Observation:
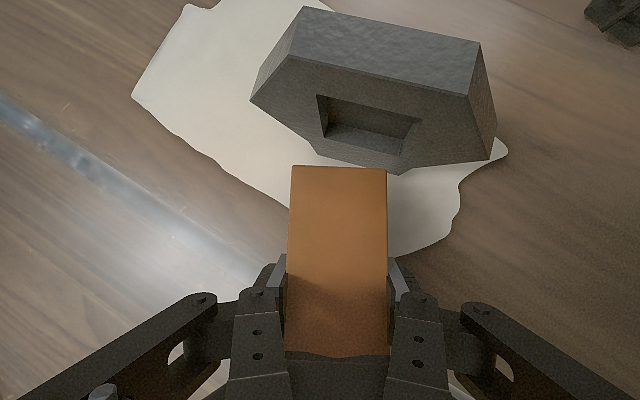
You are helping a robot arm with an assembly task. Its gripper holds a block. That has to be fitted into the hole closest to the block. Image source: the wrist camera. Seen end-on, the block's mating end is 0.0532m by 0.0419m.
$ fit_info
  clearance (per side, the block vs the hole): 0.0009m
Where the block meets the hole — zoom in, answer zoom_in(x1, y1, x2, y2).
zoom_in(210, 50, 560, 400)
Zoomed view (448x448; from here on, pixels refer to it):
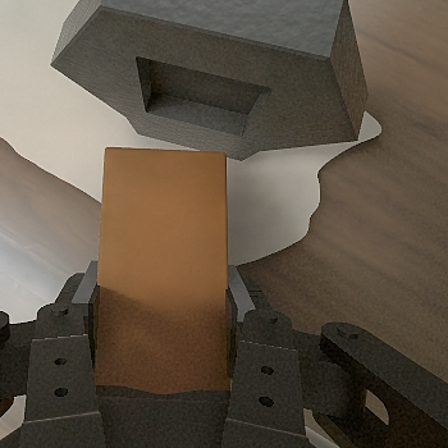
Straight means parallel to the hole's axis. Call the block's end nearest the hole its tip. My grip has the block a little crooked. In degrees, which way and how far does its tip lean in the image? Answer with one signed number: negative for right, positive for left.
12°
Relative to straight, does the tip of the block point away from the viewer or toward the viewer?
away
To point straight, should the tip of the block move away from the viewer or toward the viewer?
toward
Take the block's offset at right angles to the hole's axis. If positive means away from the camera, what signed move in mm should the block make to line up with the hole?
-14.5 mm
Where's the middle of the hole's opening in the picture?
(197, 102)
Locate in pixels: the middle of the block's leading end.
(164, 169)
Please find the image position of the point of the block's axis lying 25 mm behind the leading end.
(161, 231)
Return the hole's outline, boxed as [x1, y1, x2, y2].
[135, 55, 273, 136]
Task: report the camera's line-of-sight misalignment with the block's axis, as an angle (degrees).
73
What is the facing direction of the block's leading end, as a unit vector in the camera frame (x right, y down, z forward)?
[0.06, -0.97, 0.24]
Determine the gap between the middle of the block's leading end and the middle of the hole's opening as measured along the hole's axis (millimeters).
25.2
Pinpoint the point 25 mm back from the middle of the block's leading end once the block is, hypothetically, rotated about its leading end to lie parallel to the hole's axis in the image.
(147, 230)
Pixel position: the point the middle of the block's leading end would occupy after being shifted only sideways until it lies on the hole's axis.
(179, 167)
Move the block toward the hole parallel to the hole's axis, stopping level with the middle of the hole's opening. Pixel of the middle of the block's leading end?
(180, 111)
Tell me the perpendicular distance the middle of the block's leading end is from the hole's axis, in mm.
15.4
